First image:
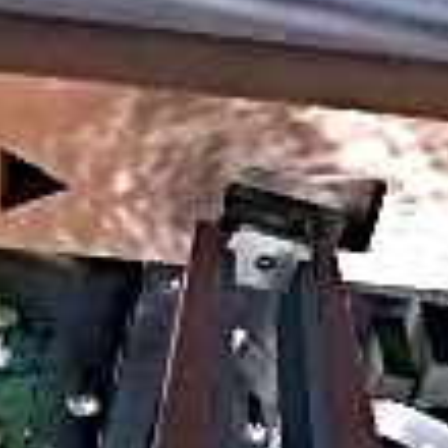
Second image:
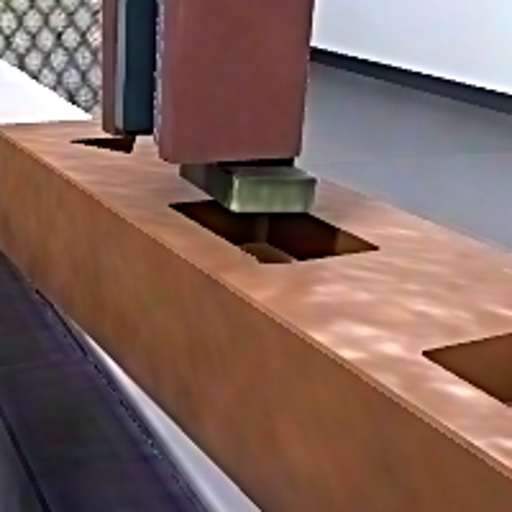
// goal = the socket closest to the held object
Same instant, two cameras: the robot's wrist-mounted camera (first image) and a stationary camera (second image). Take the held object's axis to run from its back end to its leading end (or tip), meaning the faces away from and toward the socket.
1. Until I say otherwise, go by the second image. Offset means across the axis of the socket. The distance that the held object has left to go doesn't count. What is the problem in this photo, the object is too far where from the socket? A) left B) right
A
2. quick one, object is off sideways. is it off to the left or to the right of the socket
to the left
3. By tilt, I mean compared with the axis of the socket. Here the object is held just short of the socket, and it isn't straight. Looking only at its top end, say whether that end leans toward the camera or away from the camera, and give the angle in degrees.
Away from the camera, 3°
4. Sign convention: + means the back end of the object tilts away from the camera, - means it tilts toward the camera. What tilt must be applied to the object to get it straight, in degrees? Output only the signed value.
-3
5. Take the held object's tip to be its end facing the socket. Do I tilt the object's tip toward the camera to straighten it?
No.
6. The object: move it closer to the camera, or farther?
Closer
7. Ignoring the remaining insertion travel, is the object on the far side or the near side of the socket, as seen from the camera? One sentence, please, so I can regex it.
It is on the far side.
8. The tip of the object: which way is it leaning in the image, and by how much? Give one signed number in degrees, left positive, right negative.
2°
